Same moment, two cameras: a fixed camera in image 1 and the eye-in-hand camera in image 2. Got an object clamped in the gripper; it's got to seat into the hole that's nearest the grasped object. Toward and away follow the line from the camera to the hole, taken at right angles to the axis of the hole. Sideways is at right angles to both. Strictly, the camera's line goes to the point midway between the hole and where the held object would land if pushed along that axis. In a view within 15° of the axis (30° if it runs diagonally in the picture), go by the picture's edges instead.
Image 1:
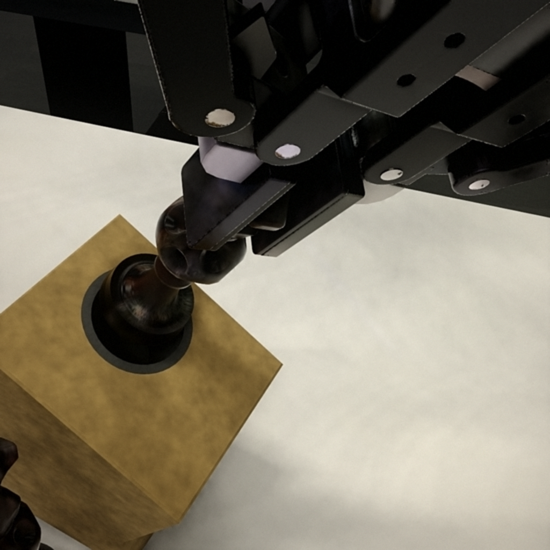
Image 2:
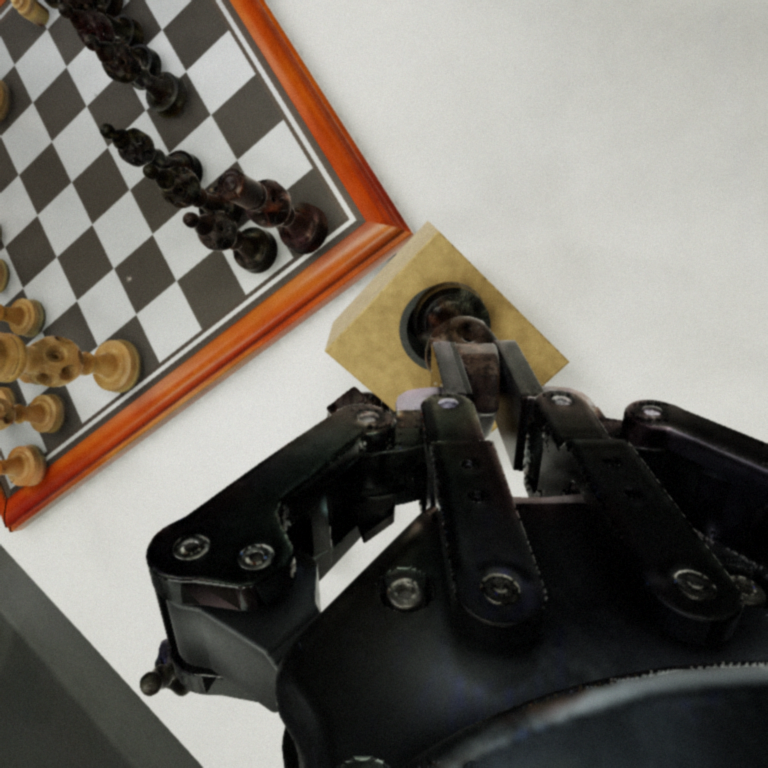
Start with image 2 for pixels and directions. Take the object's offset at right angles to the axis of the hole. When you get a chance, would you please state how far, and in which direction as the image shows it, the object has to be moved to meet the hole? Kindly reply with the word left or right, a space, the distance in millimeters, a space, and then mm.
left 3.6 mm
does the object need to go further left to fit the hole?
yes
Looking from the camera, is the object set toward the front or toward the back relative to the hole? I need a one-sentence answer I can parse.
It is set toward the front.
